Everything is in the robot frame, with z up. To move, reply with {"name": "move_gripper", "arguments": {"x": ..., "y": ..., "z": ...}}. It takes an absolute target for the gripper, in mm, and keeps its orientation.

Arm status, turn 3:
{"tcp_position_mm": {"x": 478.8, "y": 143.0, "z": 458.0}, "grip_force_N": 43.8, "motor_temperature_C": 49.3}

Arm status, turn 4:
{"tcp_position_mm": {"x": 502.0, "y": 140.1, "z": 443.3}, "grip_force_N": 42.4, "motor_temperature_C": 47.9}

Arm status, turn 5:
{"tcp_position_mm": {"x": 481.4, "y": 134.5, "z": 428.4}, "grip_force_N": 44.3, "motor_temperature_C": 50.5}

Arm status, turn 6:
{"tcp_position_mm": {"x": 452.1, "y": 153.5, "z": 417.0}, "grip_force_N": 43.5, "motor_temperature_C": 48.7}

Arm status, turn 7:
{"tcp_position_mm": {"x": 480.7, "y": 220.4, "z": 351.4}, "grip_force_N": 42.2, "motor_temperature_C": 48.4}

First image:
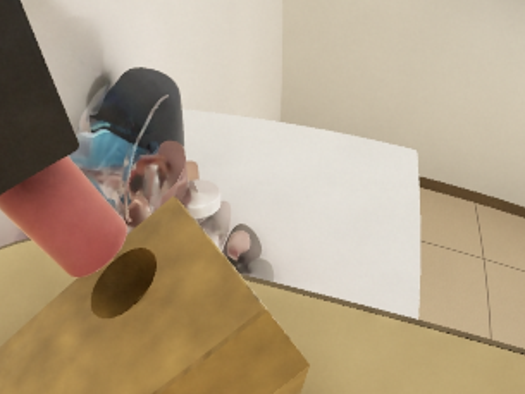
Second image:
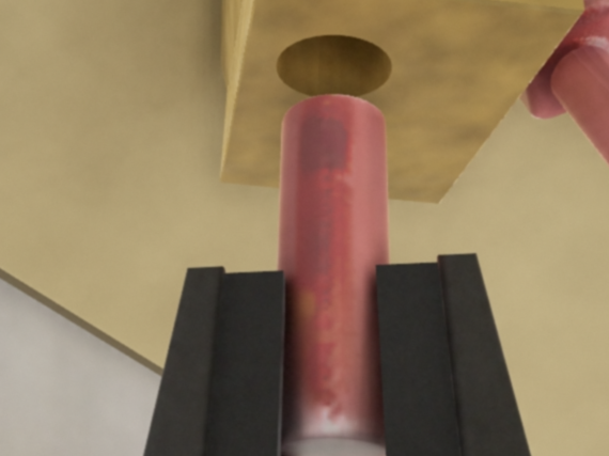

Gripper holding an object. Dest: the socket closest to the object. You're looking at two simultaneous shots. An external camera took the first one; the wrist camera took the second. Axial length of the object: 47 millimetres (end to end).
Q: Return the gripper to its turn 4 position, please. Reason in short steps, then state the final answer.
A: Now at {"x": 480.7, "y": 220.4, "z": 351.4}
Move by {"x": 21.3, "y": -80.3, "z": 91.9}
x: 480.7 + 21.3 = 502.0
y: 220.4 - 80.3 = 140.1
z: 351.4 + 91.9 = 443.3
Answer: {"name": "move_gripper", "arguments": {"x": 502.0, "y": 140.1, "z": 443.3}}
